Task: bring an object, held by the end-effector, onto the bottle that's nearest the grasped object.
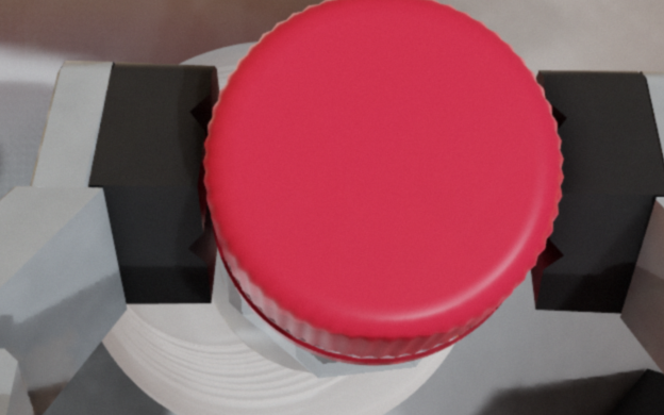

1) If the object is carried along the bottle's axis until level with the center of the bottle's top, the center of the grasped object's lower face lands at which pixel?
[363, 204]
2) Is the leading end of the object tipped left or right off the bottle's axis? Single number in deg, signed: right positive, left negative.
8
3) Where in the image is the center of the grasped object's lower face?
[371, 204]
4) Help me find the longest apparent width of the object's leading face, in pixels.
317 px
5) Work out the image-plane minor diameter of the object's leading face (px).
309 px
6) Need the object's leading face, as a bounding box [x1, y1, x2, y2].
[213, 53, 529, 365]
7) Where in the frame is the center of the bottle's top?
[356, 252]
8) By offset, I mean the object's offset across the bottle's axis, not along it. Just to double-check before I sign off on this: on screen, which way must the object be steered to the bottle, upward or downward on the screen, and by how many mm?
Downward, 4.9 mm
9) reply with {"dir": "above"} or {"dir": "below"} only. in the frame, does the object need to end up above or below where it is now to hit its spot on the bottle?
{"dir": "below"}
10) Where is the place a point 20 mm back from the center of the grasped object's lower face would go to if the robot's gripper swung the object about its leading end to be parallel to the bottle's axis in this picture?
[416, 203]
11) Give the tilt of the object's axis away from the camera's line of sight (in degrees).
11°
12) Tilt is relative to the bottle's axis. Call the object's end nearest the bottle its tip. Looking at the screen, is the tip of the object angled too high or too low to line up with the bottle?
Too low
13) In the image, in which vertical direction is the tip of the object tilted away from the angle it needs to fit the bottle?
Down
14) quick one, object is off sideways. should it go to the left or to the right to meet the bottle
to the left
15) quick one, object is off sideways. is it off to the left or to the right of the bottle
to the right
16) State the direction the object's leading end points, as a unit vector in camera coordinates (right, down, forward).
[-0.02, 0.27, 0.96]
